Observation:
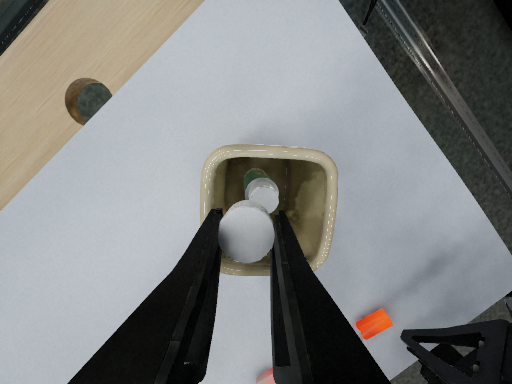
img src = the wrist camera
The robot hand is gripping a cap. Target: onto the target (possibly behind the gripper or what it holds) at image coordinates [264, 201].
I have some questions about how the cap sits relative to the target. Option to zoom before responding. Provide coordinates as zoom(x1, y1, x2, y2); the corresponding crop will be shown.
zoom(190, 180, 290, 280)
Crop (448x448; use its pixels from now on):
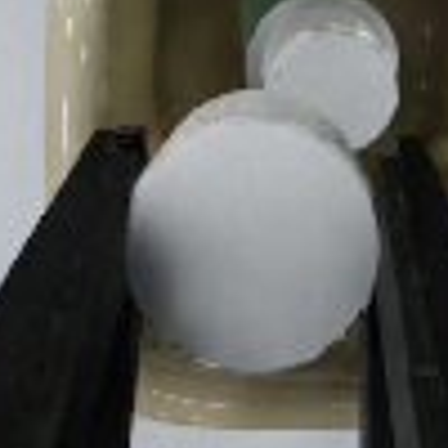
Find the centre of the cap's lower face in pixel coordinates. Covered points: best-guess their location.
(258, 191)
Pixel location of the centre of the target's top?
(335, 94)
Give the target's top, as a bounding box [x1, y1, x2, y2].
[273, 33, 396, 154]
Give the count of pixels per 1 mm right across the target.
7.1
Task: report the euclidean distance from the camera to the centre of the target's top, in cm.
13.8 cm
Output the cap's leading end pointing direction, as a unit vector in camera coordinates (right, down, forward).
[-0.02, -0.07, 1.00]
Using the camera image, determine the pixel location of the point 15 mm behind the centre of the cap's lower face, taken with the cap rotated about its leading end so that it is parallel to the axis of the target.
(262, 239)
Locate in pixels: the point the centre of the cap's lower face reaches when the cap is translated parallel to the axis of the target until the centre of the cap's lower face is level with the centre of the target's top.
(253, 142)
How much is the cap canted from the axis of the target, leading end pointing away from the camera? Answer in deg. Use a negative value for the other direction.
+8
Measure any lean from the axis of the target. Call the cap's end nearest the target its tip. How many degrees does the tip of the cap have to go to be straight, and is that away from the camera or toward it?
8°, toward the camera
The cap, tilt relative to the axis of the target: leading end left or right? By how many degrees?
Right, 1 deg
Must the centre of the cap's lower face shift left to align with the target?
No
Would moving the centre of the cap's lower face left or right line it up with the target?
Right
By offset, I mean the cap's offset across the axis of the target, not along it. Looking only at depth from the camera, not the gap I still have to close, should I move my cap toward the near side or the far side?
Toward the near side.
